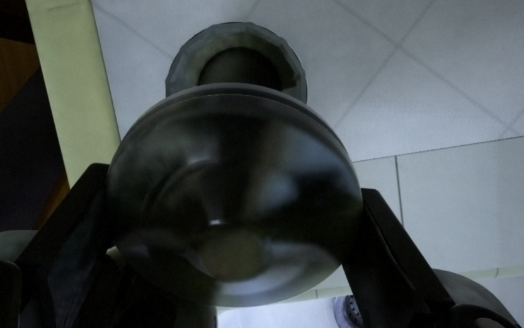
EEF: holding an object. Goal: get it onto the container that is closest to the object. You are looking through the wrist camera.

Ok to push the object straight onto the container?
Not yet. Tilt the object's rear end 20° up in the image, pivoting on its leading end. Shift the object 27.6 mm up in the image. Then guide it straight on.
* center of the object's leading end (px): [230, 194]
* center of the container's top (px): [235, 95]
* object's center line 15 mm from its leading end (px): [229, 230]
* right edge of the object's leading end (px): [350, 195]
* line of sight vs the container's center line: 1°
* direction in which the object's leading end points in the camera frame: [0.05, -0.47, 0.88]
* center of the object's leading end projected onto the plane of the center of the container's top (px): [234, 158]
